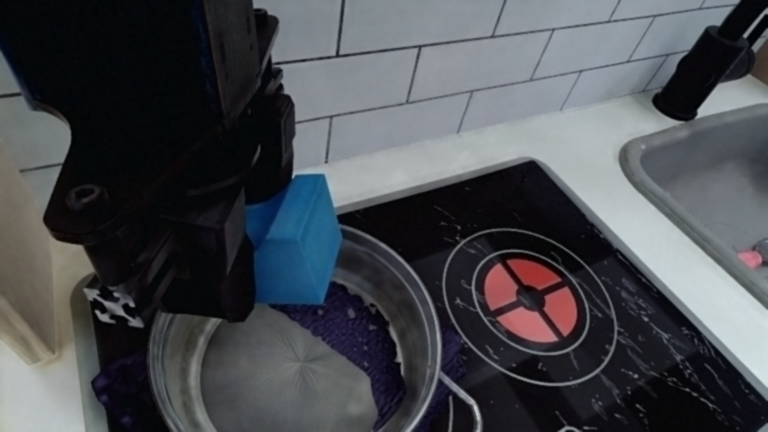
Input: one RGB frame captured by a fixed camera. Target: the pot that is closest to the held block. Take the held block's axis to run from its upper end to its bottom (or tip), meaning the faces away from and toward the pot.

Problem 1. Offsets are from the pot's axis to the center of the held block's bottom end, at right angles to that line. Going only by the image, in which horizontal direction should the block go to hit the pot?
Rightward
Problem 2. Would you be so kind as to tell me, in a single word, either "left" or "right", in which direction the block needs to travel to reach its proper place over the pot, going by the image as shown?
right
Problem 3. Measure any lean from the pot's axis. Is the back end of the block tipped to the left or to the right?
left
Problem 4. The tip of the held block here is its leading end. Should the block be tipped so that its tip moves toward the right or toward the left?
Its tip should move toward the left.
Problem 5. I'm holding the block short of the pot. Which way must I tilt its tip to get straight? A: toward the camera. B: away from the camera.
B
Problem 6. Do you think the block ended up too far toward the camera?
No
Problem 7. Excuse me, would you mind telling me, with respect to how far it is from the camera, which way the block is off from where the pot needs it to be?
Too far from the camera
